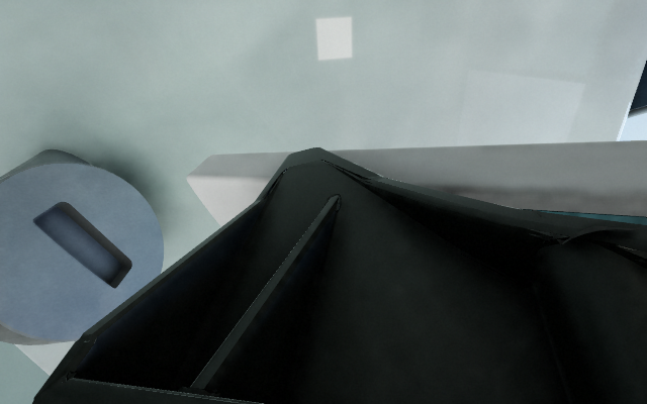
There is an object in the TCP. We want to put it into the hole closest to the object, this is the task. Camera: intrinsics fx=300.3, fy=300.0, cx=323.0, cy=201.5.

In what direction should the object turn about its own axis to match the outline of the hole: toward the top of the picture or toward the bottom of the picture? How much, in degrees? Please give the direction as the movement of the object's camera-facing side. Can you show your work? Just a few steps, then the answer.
Across its leading end, its midline runs from (215, 222) to (238, 195)
Matched to the hole, that would run from (214, 220) to (238, 196)
So it's rolled about 5° toward the bottom of the picture
Answer: 5 deg up
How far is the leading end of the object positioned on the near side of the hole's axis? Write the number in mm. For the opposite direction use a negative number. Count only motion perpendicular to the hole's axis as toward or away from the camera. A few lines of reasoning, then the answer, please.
Leading end at (227, 208), hole at (89, 245)
Gap along the axis ≈ 97.2 mm
Pushed straight in, it lands at (97, 245)
Its miss has a component of 7.4 px to the far side
Scale that way ≈ 1.79 px/mm
Offset = 7.4 / 1.79 = 4.1 mm
Answer: -4.1
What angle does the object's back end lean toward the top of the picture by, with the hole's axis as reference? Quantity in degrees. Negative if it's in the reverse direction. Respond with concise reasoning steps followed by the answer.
Leading end at (227, 208)
10 mm back along its center line: (241, 210)
If it were straight, that would be at (244, 203)
The difference has a component of 5.4 px toward the bottom of the picture
At about 2.09 px/mm, that's 5.4 / 2.09 = 2.6 mm
Its back end leans asin(2.6 / 10) = 15° that way, so its leading end points toward the top of the picture
Answer: -15
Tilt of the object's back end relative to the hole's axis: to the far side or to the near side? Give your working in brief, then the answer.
Leading end at (227, 208)
10 mm back along its center line: (241, 210)
If it were straight, that would be at (244, 203)
The difference has a component of 3.0 px to the near side
At about 1.22 px/mm, that's 3.0 / 1.22 = 2.5 mm
Its back end leans asin(2.5 / 10) = 14° that way, so its leading end points to the far side
Answer: Near side
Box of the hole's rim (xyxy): [29, 197, 135, 290]
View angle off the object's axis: 41 deg
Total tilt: 21 deg
